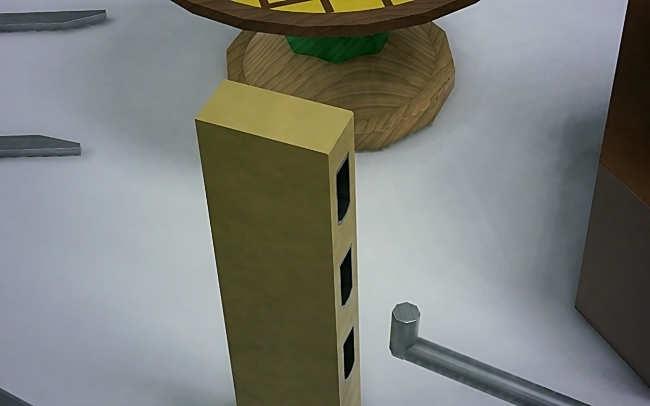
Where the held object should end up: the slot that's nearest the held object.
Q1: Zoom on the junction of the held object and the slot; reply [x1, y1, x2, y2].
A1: [210, 16, 600, 406]
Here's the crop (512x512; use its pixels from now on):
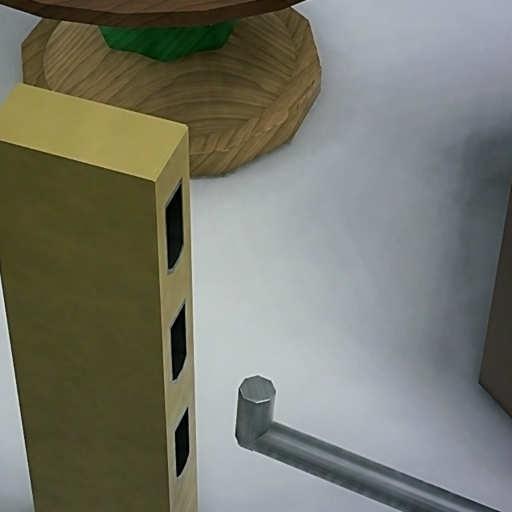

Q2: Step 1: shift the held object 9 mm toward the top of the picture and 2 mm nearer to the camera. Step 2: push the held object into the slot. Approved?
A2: No. Tilt the held object's tail end 5 degrees toward the top of the picture, pivoting on its leading end. Then make that move, and push it straight in.
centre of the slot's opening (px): (178, 344)
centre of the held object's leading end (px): (239, 409)
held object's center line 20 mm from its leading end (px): (329, 445)
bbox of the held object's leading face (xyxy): [231, 373, 247, 440]
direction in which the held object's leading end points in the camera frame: [-0.89, -0.33, 0.31]
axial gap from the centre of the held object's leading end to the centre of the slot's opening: 16 mm
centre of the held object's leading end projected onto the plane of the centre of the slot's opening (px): (169, 387)
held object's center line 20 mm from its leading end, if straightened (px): (331, 437)
